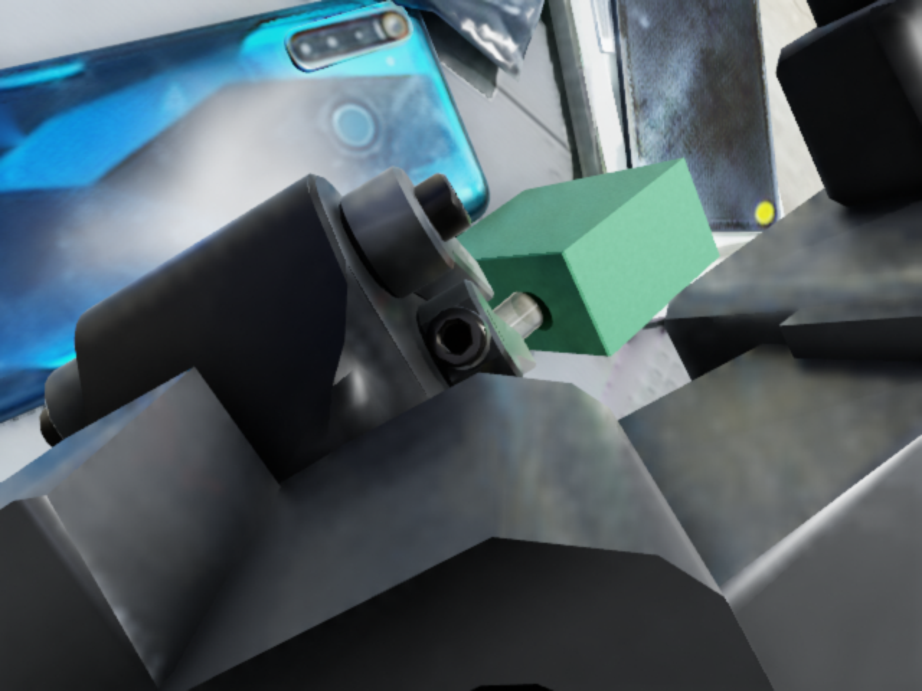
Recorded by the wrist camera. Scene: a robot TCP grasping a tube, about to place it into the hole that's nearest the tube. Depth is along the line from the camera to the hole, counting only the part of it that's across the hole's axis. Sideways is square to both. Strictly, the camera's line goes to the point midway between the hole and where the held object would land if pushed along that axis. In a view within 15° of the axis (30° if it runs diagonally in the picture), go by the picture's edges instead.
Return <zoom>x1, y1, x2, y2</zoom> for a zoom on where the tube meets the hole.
<zoom>470, 210, 620, 360</zoom>
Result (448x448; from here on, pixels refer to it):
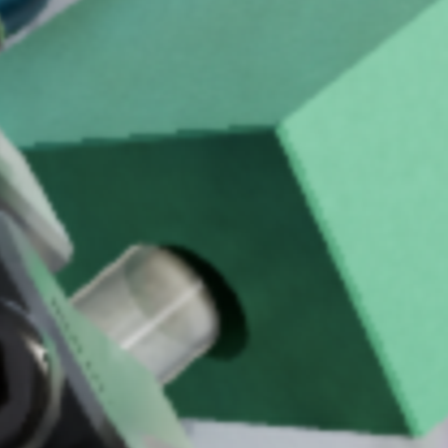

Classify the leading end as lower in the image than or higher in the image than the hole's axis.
higher

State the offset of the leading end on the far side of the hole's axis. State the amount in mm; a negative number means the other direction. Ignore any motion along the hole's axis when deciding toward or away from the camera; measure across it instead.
-2.1

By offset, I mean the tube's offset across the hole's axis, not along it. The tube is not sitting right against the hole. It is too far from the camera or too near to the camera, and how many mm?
Too near to the camera, by 2.1 mm.

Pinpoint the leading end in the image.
[170, 296]

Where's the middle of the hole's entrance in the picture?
[195, 302]

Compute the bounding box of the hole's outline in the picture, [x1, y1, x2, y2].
[144, 244, 247, 360]

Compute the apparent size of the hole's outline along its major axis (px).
137 px

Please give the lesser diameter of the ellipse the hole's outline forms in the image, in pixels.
74 px

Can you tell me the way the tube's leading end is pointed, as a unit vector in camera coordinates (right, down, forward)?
[0.69, -0.57, 0.45]

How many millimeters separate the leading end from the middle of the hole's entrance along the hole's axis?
2.9 mm

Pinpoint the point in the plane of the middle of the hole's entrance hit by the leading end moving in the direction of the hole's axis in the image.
[192, 278]

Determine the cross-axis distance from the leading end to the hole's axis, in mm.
2.8 mm

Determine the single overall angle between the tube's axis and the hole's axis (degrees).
1.1°
